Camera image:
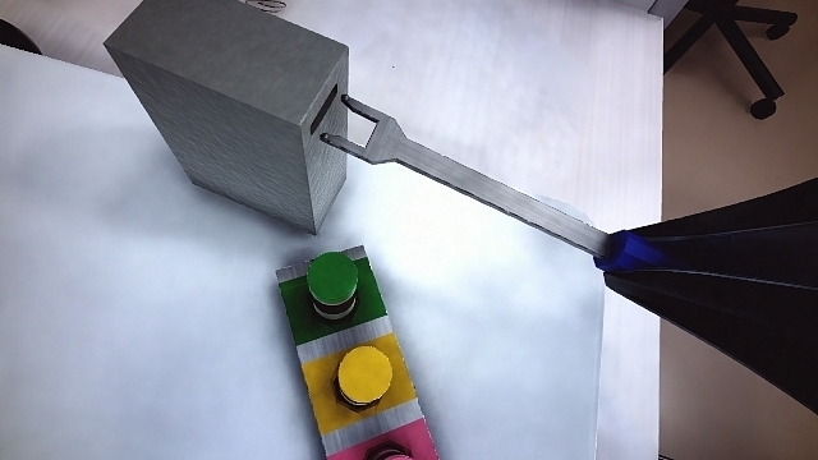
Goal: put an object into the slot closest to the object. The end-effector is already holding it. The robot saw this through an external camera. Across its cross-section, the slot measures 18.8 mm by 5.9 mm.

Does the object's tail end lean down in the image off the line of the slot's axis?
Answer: Yes
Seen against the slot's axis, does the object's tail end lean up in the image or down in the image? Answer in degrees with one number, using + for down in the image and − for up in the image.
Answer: +3
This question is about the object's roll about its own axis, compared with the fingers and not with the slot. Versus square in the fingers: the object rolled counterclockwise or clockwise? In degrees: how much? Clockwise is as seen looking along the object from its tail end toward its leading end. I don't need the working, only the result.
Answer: Counterclockwise, 11°
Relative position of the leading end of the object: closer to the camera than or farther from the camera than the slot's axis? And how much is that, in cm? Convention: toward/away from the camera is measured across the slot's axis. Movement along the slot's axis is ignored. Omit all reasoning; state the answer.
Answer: Farther, 0.2 cm
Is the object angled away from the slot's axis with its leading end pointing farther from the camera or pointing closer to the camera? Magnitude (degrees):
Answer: Closer, 5°
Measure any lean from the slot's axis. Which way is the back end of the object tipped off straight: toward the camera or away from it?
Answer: The back end is tipped away from the camera.
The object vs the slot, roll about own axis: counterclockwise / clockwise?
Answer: Counterclockwise
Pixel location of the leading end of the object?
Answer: (330, 115)
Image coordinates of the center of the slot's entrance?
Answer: (324, 109)
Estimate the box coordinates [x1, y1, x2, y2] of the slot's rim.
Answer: [310, 83, 337, 135]
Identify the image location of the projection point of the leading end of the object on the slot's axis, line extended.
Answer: (330, 112)
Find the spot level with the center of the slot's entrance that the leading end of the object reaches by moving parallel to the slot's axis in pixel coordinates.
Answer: (325, 113)
